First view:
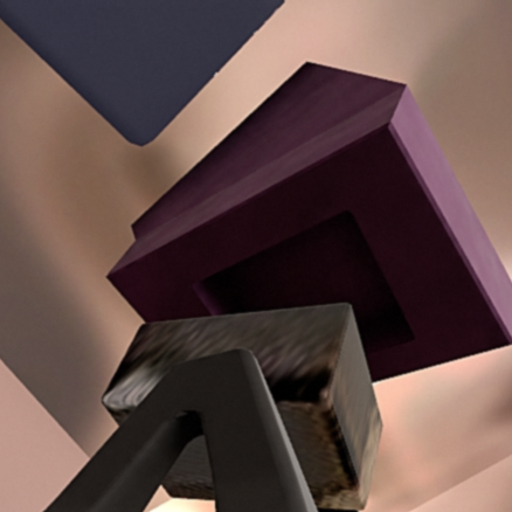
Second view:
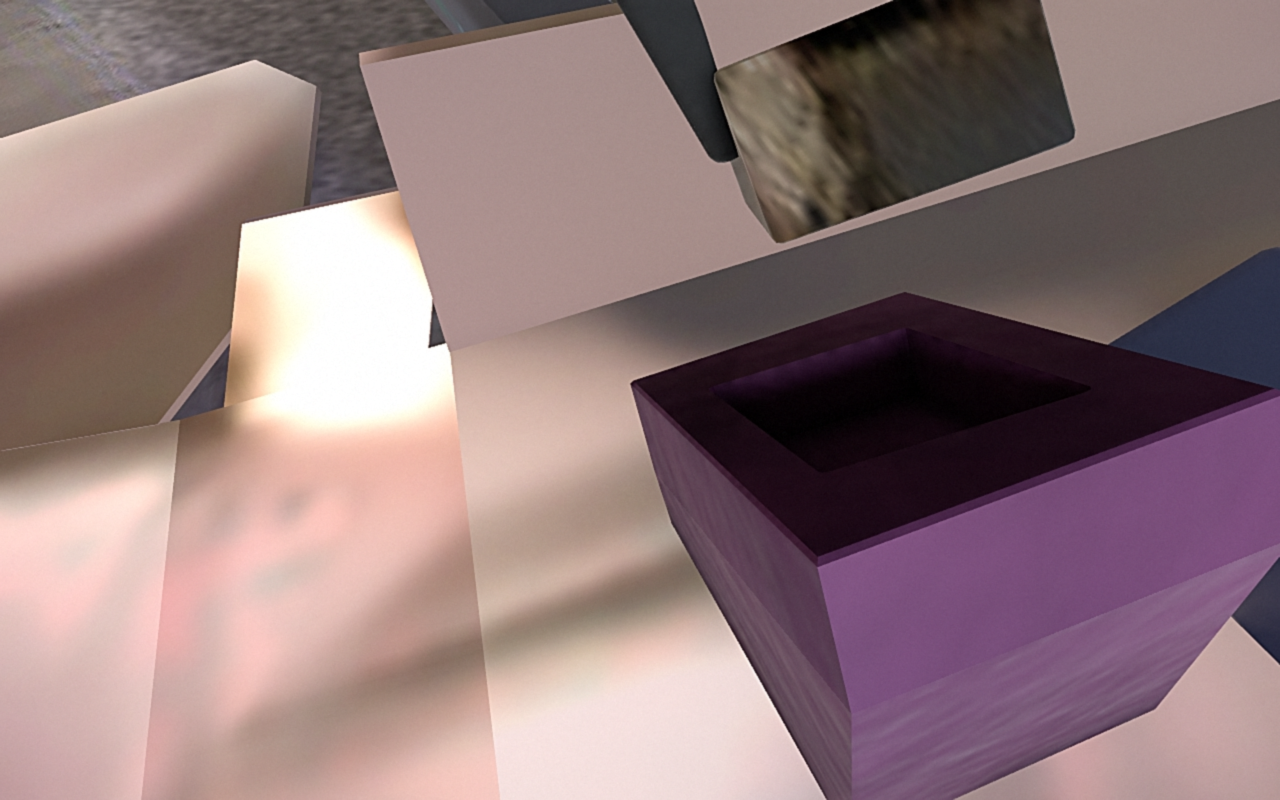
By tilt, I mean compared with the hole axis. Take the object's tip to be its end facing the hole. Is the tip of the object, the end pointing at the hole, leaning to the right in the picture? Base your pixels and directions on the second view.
Yes

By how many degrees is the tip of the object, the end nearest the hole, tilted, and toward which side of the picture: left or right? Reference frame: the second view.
6° to the right

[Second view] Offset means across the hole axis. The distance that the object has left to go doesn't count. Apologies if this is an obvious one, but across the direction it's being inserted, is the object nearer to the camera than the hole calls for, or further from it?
nearer

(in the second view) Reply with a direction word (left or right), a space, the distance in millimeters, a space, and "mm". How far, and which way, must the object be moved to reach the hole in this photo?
left 6.1 mm
